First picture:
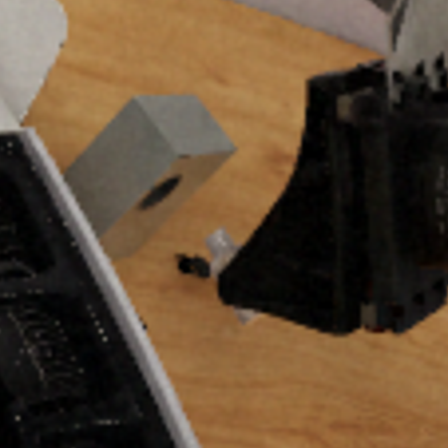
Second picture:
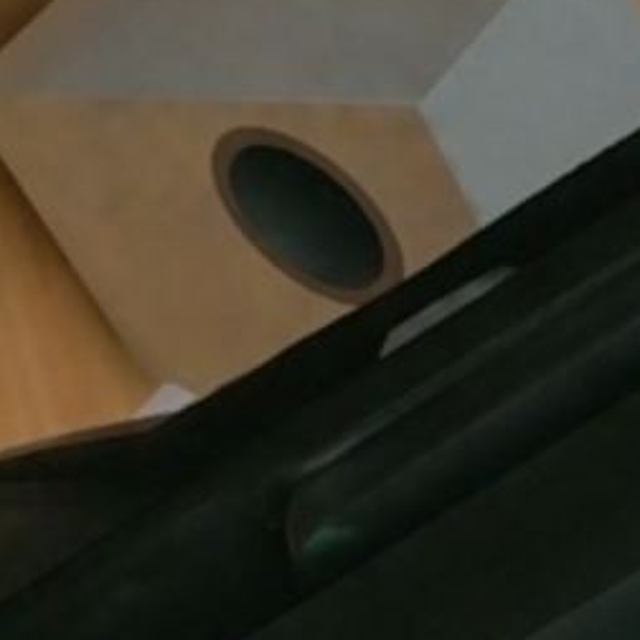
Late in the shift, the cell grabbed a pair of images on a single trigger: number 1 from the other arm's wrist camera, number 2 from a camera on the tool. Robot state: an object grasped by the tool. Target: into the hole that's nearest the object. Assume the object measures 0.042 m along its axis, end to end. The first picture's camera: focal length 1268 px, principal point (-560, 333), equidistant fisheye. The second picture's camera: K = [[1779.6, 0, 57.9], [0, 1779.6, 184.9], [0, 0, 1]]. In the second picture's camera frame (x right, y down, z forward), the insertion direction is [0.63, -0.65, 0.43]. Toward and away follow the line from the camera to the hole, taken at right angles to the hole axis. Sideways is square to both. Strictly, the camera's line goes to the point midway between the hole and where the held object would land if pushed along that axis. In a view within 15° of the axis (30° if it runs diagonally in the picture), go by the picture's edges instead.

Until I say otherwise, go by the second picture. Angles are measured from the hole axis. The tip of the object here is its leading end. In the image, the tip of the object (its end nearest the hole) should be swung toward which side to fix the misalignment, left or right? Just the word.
left
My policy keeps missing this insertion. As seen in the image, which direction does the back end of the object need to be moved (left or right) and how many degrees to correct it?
Right, 2 degrees
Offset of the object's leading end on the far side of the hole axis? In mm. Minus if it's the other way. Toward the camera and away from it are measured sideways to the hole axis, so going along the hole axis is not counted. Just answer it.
-8.9
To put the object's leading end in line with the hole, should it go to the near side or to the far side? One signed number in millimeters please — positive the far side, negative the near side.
+8.9
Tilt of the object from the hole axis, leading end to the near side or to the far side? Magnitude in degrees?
Near side, 6 degrees
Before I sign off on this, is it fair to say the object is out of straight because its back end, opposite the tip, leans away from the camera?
Yes
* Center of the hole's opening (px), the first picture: (159, 193)
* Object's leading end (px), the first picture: (214, 233)
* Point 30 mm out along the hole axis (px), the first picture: (196, 245)
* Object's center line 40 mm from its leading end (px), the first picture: (258, 311)
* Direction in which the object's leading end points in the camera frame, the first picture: [-0.37, -0.86, 0.34]
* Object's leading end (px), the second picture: (203, 423)
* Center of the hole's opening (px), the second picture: (304, 219)
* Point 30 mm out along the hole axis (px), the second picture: (148, 398)
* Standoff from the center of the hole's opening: 31.7 mm
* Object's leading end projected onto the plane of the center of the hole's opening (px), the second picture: (372, 223)
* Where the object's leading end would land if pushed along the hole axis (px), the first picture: (174, 178)
